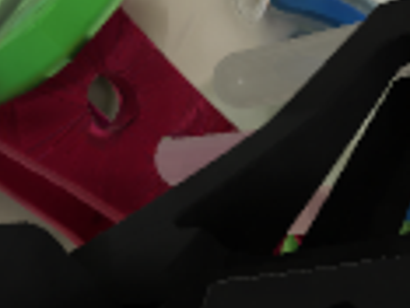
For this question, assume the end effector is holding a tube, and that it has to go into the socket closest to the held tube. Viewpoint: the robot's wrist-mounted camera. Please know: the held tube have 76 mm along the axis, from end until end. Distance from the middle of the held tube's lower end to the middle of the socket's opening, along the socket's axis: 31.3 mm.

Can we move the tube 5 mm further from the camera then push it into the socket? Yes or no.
No. That move goes the wrong way. Tilt the tube's rear end 19 degrees nearer to the camera, pivoting on its leading end. Move the tube 5 mm nearer to the camera. Then push it straight in.
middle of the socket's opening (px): [114, 100]
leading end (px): [218, 85]
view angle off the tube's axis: 56 degrees
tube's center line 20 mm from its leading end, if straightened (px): [286, 73]
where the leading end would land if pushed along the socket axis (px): [133, 97]
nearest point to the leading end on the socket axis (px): [197, 88]
